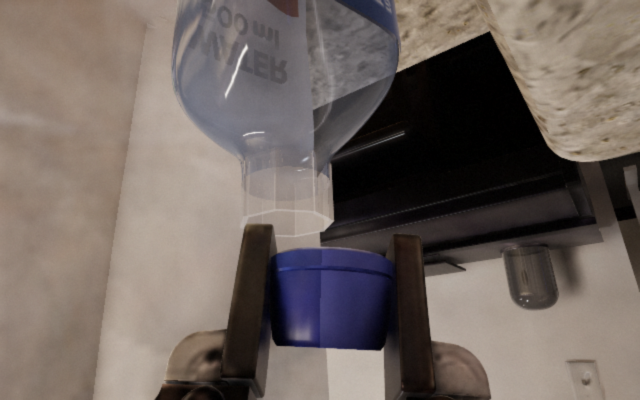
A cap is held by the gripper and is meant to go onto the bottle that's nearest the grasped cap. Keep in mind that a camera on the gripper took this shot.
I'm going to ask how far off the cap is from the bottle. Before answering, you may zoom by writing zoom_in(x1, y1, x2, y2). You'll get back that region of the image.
zoom_in(180, 50, 530, 400)
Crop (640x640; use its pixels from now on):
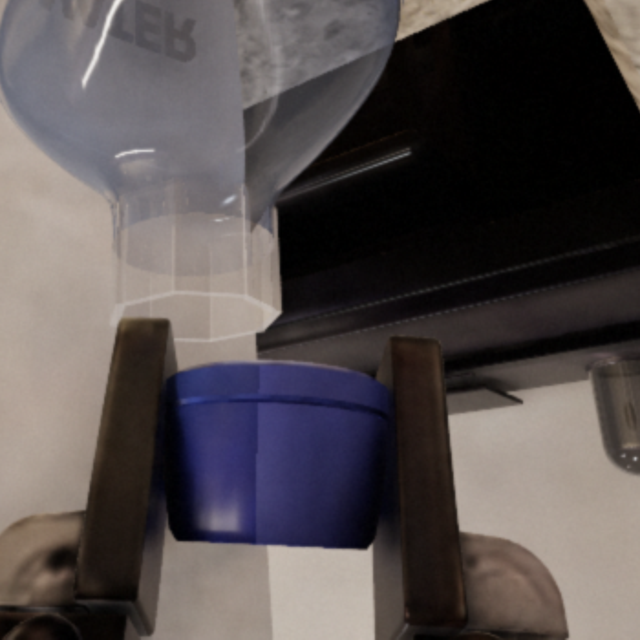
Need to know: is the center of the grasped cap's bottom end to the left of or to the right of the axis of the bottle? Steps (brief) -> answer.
Leading end at [276, 384], bottle at [195, 319]
Gap along the axis ≈ 11.0 mm
Pushed straight on, it lands at [273, 310]
Its miss has a component of 78.4 px to the right
Scale that way ≈ 6.73 px/mm
Offset = 78.4 / 6.73 = 11.6 mm
So: Right
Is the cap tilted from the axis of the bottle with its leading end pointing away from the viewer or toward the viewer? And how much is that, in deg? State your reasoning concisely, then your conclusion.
If it were straight, the cap would be seen about 78° from end-on
It's seen about 78° from end-on
Its back end leans 78 - 78 = 0°
So: 0 degrees
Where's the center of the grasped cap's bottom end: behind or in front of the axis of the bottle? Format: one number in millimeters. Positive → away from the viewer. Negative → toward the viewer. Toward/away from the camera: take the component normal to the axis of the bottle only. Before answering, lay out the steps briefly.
Leading end at [276, 384], bottle at [195, 319]
Gap along the axis ≈ 11.0 mm
Pushed straight on, it lands at [273, 310]
Its miss has a component of 6.3 px toward the viewer
Scale that way ≈ 2.03 px/mm
Offset = 6.3 / 2.03 = 3.1 mm
So: -3.1
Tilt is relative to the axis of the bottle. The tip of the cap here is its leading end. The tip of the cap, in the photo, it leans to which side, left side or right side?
right
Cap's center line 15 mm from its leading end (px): [272, 494]
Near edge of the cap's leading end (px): [282, 357]
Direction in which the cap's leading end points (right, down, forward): [0.05, -0.94, 0.34]
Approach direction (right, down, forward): [-0.04, -0.94, 0.35]
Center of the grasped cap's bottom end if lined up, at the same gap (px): [195, 391]
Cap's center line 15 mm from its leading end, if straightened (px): [282, 494]
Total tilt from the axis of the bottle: 5 degrees
